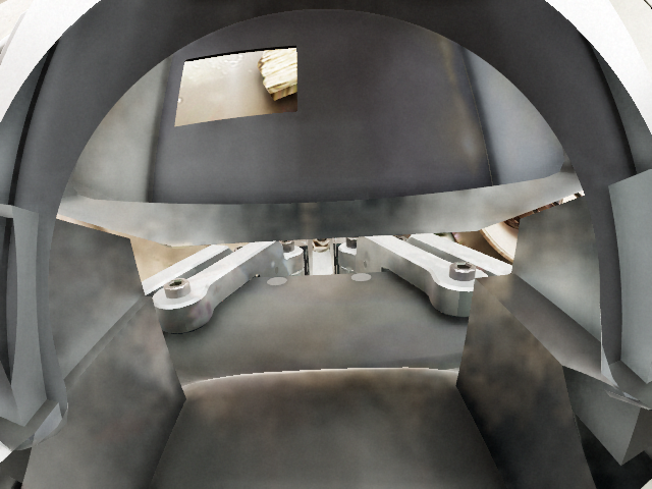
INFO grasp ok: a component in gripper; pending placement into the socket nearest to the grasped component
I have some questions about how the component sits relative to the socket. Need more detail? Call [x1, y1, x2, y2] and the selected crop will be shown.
[270, 200, 380, 310]
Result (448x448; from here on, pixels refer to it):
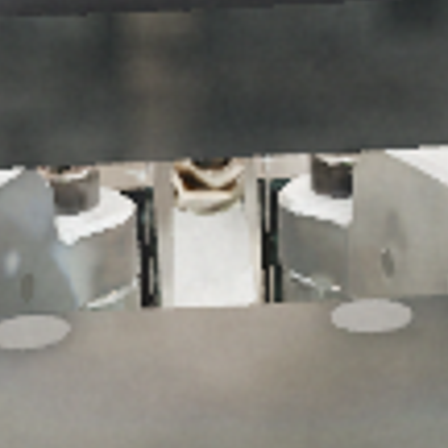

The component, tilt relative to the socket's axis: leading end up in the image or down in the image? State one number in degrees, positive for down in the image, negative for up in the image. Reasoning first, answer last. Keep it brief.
Leading end at [204, 161]
10 mm back along its center line: [210, 149]
If it were straight, that would be at [223, 132]
The difference has a component of 17.2 px down in the image
At about 7.48 px/mm, that's 17.2 / 7.48 = 2.3 mm
Its upper end leans asin(2.3 / 10) = 13° that way, so its leading end points up in the image
So: -13

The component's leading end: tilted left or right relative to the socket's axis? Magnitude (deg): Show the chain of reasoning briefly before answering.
Leading end at [204, 161]
10 mm back along its center line: [210, 149]
If it were straight, that would be at [223, 132]
The difference has a component of 12.9 px left
At about 7.91 px/mm, that's 12.9 / 7.91 = 1.6 mm
Its upper end leans asin(1.6 / 10) = 9° that way, so its leading end points right
So: 9 degrees right
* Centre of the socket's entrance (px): [200, 225]
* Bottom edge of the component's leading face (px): [203, 217]
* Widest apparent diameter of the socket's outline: 129 px
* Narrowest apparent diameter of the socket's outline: 118 px
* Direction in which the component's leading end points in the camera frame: [-0.09, 0.13, 0.99]
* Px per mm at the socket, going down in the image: 6.5
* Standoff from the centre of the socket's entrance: 20.6 mm
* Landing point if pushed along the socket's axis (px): [170, 212]
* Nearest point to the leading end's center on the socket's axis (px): [237, 175]
